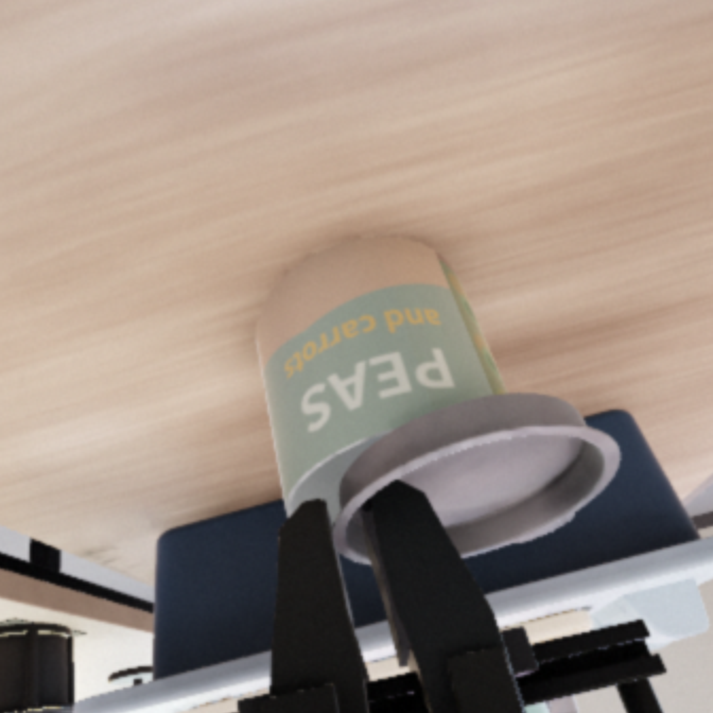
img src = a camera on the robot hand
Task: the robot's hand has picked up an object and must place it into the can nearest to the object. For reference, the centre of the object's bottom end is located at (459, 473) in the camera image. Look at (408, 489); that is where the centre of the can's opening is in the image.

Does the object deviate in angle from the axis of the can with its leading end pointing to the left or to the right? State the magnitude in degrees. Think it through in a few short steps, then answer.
Leading end at (459, 473)
10 mm back along its center line: (471, 510)
If it were straight, that would be at (472, 511)
The difference has a component of 0.0 px to the right
At about 4.37 px/mm, that's 0.0 / 4.37 = 0.0 mm
Its tail end leans asin(0.0 / 10) = 0° that way
Final answer: 0 deg
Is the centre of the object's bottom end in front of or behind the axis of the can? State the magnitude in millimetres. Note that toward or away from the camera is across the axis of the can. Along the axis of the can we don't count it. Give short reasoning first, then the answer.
Leading end at (459, 473), can at (408, 489)
Gap along the axis ≈ 2.3 mm
Pushed straight in, it lands at (456, 465)
Its miss has a component of 8.2 px toward the viewer
Scale that way ≈ 1.63 px/mm
Offset = 8.2 / 1.63 = 5.0 mm
Final answer: 5.0 mm in front
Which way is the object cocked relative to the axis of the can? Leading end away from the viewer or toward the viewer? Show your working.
If it were straight, the object would be seen about 67° from end-on
It's seen about 64° from end-on
Its tail end leans 67 - 64 = 3° toward the viewer, so its leading end points away from the viewer
Final answer: away
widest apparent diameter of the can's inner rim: 244 px
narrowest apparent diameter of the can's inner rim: 99 px
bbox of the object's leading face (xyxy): [338, 392, 583, 527]
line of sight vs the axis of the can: 66 deg
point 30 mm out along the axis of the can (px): (441, 603)
